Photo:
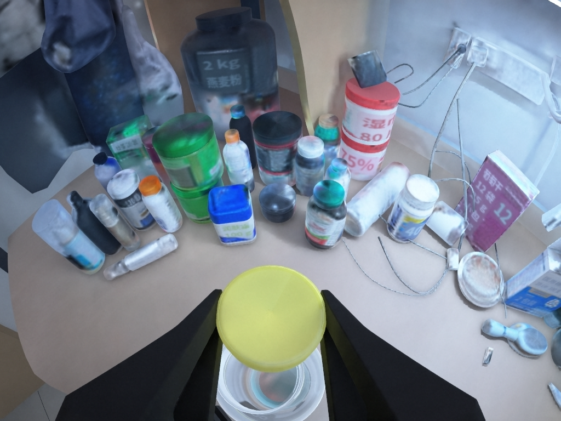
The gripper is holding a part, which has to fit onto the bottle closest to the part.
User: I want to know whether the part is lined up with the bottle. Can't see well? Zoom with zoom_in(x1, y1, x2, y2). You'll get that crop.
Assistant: zoom_in(120, 111, 430, 421)
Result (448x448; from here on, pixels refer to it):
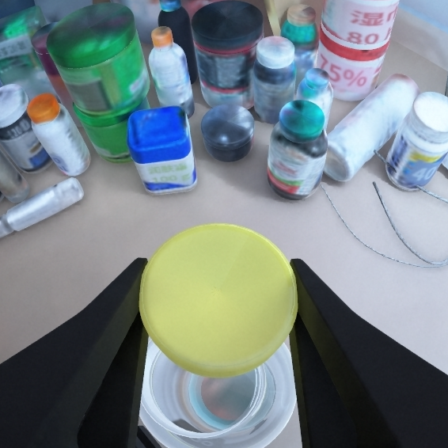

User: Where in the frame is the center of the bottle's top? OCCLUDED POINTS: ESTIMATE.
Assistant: (196, 377)

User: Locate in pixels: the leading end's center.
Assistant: (218, 309)

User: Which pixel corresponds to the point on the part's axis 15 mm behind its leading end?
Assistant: (218, 294)

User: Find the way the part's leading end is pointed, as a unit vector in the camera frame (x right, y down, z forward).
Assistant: [-0.03, 0.64, 0.77]

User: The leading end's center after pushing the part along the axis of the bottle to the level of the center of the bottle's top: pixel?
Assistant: (219, 312)

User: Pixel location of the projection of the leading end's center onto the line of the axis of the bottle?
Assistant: (194, 377)

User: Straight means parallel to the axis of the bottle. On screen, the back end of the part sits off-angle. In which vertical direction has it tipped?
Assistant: Up

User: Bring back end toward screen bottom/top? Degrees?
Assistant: Toward screen bottom, 2°

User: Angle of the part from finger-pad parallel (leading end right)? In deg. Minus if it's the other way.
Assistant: 0

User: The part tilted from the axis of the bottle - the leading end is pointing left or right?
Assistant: left

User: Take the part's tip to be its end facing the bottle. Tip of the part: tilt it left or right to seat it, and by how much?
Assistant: Right by 5°

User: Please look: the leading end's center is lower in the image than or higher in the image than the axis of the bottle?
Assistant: higher

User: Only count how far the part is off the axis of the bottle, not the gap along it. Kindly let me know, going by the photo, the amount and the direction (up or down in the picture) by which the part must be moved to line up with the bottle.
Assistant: Down, 20.6 mm
